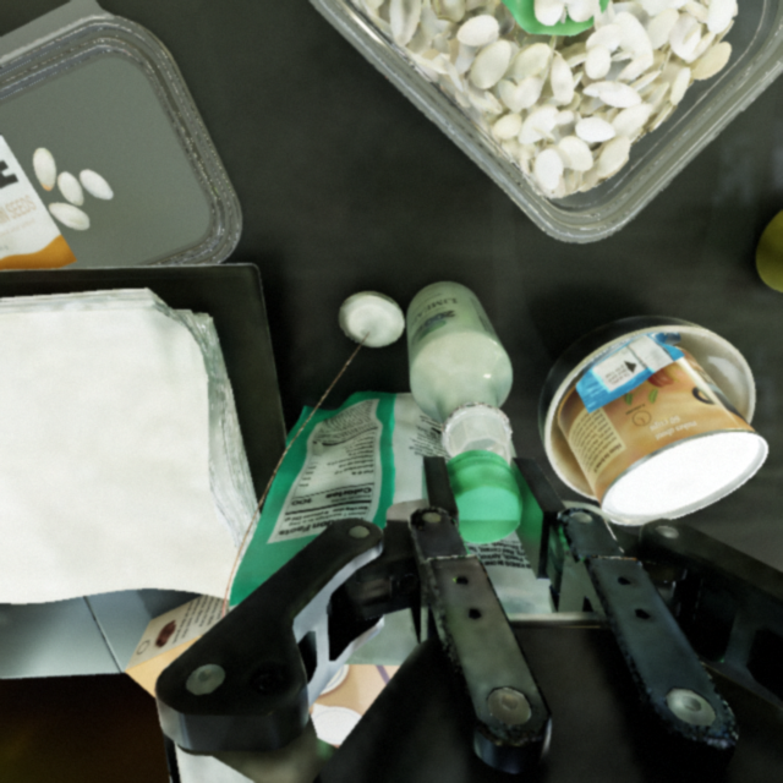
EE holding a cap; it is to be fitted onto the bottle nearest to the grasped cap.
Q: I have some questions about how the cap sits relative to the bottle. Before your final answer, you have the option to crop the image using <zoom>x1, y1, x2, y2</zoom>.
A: <zoom>400, 390, 550, 540</zoom>
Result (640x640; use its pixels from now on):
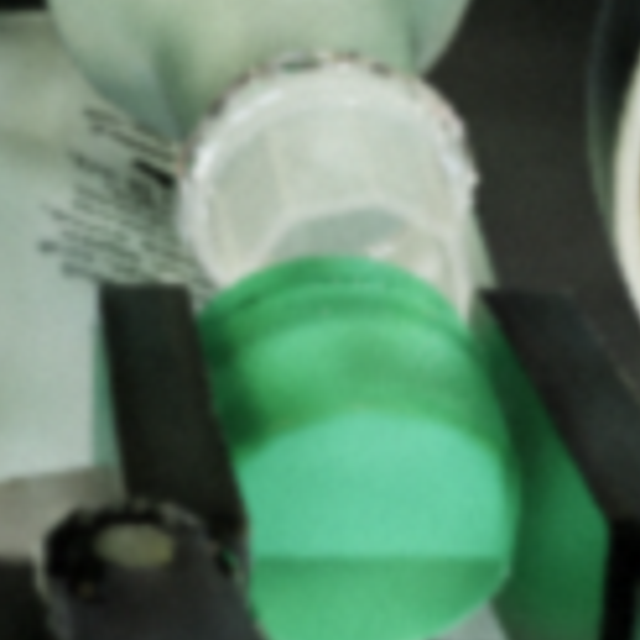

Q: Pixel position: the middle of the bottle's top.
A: (352, 298)

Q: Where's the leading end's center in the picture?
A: (320, 383)

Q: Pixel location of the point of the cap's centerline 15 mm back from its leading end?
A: (351, 509)

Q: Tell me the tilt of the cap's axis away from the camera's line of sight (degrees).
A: 38.7°

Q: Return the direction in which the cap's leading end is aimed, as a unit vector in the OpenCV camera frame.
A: [-0.01, -0.47, 0.88]

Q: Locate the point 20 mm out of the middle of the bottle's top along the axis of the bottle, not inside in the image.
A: (394, 452)

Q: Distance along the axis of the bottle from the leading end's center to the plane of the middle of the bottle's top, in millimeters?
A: 7.0 mm

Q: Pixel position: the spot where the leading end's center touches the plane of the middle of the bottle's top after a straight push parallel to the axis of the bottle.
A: (309, 332)

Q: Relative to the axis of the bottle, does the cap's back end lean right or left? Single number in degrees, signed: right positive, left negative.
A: 0.3

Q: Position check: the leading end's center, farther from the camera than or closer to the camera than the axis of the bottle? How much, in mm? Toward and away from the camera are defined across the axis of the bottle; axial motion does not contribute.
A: farther, 2.3 mm

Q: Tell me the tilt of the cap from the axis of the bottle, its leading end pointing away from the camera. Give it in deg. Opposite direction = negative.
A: -1.4
